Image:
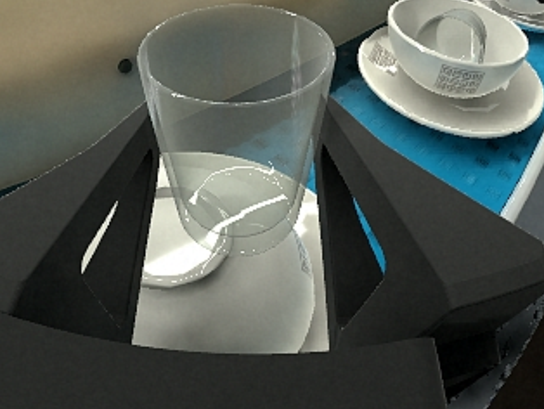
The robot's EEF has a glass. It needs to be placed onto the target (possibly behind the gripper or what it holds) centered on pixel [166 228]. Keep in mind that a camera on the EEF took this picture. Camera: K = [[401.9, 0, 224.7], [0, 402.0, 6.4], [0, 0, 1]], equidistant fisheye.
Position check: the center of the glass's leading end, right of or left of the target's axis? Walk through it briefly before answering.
Lower end at (238, 210), target at (166, 228)
Gap along the axis ≈ 2.7 mm
Pushed straight on, it lands at (238, 214)
Its miss has a component of 73.9 px right
Scale that way ≈ 2.92 px/mm
Offset = 73.9 / 2.92 = 25.3 mm
So: right
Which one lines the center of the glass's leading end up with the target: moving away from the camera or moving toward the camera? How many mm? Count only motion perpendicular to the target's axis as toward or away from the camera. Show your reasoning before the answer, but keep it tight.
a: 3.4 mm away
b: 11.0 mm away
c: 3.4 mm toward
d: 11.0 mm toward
Lower end at (238, 210), target at (166, 228)
Gap along the axis ≈ 2.7 mm
Pushed straight on, it lands at (238, 214)
Its miss has a component of 7.9 px away from the camera
Scale that way ≈ 2.3 px/mm
Offset = 7.9 / 2.3 = 3.4 mm
So: c
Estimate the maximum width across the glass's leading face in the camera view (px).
115 px
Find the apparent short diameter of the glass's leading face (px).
89 px
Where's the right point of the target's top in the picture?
(233, 223)
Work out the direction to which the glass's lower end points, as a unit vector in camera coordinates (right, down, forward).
[0.03, 0.91, 0.42]
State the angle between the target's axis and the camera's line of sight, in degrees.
34°
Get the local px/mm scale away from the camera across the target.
2.3
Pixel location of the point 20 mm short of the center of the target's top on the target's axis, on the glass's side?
(158, 193)
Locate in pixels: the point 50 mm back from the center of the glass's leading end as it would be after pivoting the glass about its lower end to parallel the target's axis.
(240, 98)
